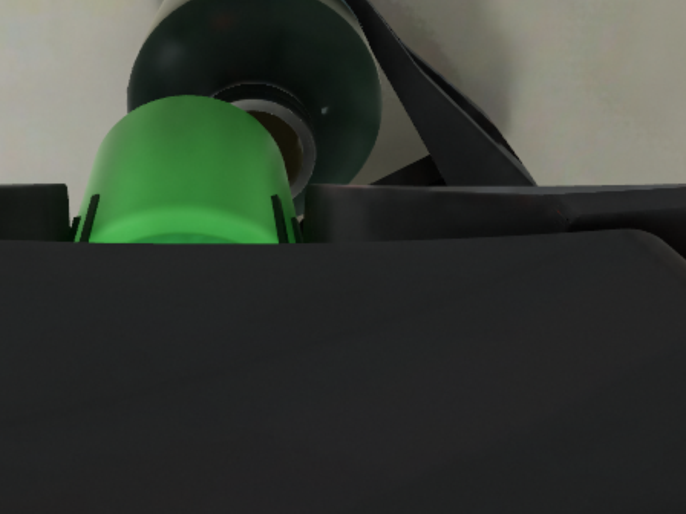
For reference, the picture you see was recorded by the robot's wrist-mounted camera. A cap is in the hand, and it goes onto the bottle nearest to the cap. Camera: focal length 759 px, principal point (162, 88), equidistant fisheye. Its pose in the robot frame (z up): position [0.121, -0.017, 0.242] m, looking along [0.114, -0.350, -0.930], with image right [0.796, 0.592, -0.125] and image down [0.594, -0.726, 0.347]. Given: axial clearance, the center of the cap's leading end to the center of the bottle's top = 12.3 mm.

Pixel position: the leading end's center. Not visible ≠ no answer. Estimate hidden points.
(188, 186)

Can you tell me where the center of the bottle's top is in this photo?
(252, 159)

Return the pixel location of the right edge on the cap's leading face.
(285, 193)

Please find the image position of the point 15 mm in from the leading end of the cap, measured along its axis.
(187, 226)

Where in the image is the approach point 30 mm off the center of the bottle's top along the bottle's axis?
(249, 238)

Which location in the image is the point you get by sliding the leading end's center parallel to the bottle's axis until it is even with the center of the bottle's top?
(194, 157)

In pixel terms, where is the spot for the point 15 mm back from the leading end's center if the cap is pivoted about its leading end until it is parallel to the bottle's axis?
(180, 226)

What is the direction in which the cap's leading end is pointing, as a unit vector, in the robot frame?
[-0.06, -0.05, -1.00]

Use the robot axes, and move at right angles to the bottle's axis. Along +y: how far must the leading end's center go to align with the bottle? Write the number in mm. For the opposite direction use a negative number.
7.1

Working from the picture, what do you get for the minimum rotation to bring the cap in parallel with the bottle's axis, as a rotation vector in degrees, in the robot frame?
[3, -3, 0]

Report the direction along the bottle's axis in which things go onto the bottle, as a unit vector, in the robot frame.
[0.00, 0.00, -1.00]

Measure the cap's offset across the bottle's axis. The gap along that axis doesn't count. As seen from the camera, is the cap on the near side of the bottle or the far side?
far

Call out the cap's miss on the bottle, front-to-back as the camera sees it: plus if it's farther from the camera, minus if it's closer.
+1.0 mm

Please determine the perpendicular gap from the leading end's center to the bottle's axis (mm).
11.7 mm
